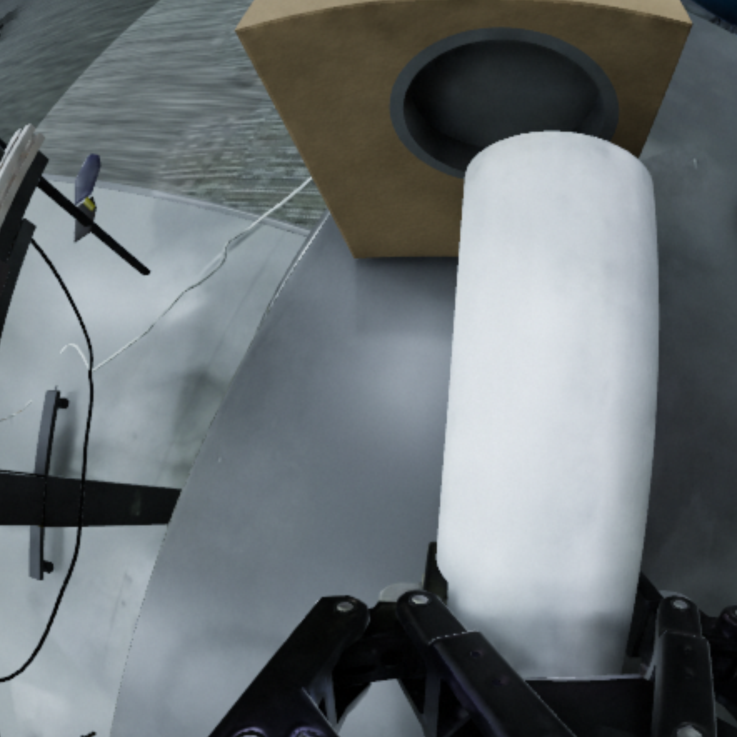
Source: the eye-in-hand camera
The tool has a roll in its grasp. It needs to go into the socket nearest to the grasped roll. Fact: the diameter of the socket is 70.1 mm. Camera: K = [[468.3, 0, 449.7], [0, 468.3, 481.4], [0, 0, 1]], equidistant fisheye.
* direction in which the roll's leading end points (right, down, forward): [0.07, -0.99, -0.08]
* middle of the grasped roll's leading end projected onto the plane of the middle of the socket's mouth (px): [555, 142]

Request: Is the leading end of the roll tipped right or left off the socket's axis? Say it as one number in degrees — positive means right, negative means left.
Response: 3

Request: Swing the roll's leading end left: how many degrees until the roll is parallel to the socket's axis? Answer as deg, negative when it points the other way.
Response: 3
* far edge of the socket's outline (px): [510, 177]
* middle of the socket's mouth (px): [503, 117]
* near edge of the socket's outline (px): [493, 39]
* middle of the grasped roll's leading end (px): [558, 185]

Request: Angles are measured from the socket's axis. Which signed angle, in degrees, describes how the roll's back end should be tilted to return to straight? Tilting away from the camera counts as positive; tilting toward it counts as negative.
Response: -8°

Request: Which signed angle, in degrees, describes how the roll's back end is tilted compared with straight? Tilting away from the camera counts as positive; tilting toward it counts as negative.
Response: +8°
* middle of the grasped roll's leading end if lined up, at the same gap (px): [503, 160]
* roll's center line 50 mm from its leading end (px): [556, 318]

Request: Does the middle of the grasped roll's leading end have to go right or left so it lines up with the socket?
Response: left

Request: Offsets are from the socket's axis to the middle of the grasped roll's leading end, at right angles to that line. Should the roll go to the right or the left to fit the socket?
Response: It should go to the left.

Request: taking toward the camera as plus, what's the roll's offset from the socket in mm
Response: -13.4 mm

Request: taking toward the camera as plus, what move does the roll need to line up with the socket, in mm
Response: +13.4 mm
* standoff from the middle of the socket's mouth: 22.5 mm
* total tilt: 8°
